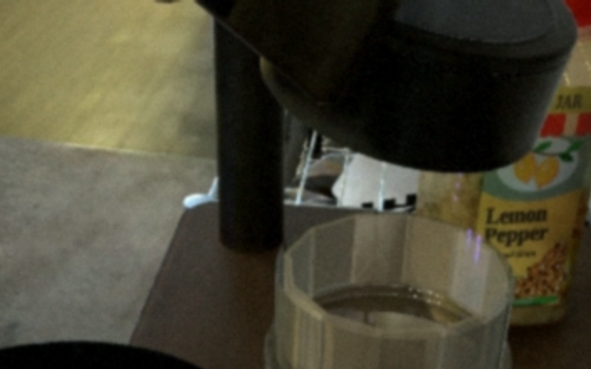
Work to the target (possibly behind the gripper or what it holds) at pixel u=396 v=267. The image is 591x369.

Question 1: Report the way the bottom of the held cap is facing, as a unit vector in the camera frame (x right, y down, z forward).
[-0.27, 0.76, 0.60]

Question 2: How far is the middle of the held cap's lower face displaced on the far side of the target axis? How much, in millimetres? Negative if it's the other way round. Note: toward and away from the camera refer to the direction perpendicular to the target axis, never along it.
0.2

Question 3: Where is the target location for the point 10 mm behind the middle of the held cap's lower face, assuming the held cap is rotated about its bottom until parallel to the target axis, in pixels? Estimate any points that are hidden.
[407, 39]

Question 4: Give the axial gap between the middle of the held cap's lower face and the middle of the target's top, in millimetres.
39.4

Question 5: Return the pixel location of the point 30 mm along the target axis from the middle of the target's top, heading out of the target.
[408, 137]

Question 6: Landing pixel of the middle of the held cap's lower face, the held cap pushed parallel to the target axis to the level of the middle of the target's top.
[387, 266]

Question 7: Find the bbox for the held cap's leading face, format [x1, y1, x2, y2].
[260, 22, 537, 174]

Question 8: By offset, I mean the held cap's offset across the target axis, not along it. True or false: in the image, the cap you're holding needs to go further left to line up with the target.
False

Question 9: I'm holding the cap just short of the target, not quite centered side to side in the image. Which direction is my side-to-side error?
Leftward.

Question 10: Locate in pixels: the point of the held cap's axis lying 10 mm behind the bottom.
[416, 43]

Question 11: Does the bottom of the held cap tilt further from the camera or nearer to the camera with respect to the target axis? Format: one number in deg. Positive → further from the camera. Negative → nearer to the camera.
6.1

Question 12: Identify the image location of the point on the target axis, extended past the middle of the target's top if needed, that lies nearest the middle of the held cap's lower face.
[412, 92]

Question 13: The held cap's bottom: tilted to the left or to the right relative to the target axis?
left

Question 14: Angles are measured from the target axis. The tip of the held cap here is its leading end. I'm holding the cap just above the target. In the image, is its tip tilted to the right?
No

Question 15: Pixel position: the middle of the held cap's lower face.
[402, 91]
